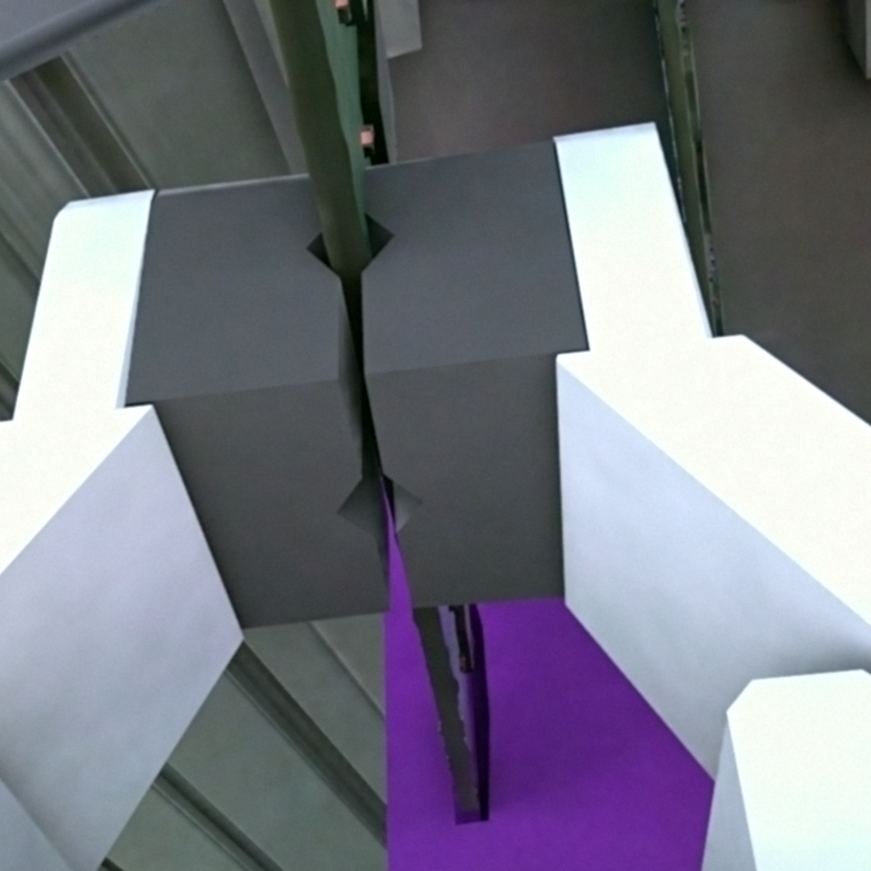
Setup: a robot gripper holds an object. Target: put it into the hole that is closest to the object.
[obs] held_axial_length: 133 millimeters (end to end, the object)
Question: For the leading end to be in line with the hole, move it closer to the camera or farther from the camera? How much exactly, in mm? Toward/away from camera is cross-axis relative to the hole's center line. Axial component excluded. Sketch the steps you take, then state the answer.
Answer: Leading end at (458, 666), hole at (466, 684)
Gap along the axis ≈ 4.1 mm
Pushed straight in, it lands at (468, 687)
Its miss has a component of 3.1 px closer to the camera
Scale that way ≈ 7.78 px/mm
Offset = 3.1 / 7.78 = 0.4 mm
Answer: 0.4 mm farther
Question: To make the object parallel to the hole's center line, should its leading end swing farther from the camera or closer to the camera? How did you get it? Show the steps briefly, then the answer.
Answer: Leading end at (458, 666)
50 mm back along its center line: (402, 364)
If it were straight, that would be at (300, 293)
The difference has a component of 91.1 px closer to the camera
At about 8.62 px/mm, that's 91.1 / 8.62 = 10.6 mm
Its tail end leans asin(10.6 / 50) = 12° that way, so its leading end points farther from the camera
Answer: Closer
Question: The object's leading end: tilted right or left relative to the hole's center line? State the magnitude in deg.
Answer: 5° left
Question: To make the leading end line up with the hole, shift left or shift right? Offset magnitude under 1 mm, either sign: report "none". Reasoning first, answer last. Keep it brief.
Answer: Leading end at (458, 666), hole at (466, 684)
Gap along the axis ≈ 4.1 mm
Pushed straight in, it lands at (468, 687)
Its miss has a component of 0.5 px right
Scale that way ≈ 9.54 px/mm
Offset = 0.5 / 9.54 = 0.1 mm
Answer: none
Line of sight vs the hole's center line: 36°
